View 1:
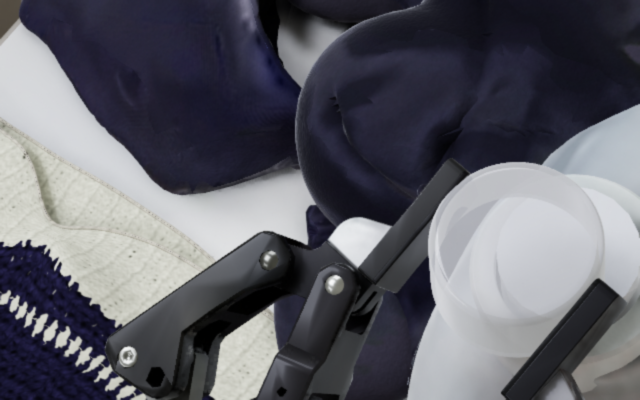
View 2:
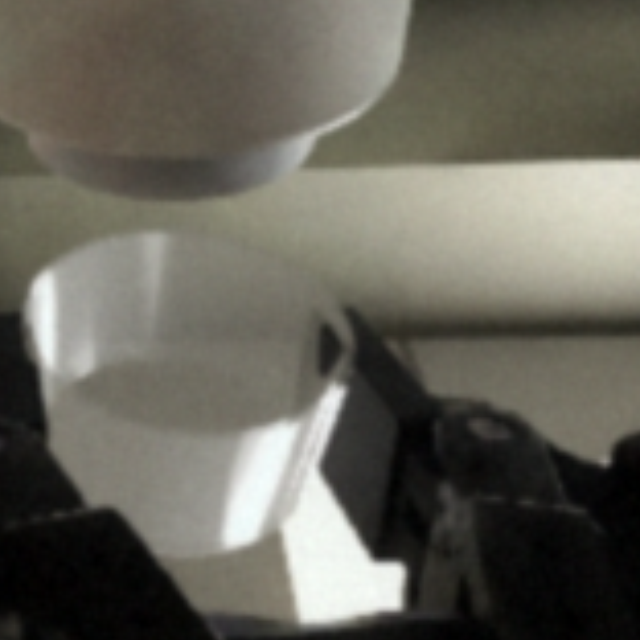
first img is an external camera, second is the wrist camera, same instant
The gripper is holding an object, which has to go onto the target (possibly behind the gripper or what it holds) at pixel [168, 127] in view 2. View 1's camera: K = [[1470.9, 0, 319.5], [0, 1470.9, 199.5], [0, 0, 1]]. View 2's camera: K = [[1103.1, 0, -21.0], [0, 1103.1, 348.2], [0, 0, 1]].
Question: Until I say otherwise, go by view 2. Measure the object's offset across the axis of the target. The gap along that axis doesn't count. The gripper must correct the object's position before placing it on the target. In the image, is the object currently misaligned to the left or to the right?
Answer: To the right
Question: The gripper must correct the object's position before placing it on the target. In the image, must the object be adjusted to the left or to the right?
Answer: To the left
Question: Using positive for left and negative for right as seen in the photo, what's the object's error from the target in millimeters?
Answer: -3.9 mm
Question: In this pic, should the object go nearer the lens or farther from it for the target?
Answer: Farther
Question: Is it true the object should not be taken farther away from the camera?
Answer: No
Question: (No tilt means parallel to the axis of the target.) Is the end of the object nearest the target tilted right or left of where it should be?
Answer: right
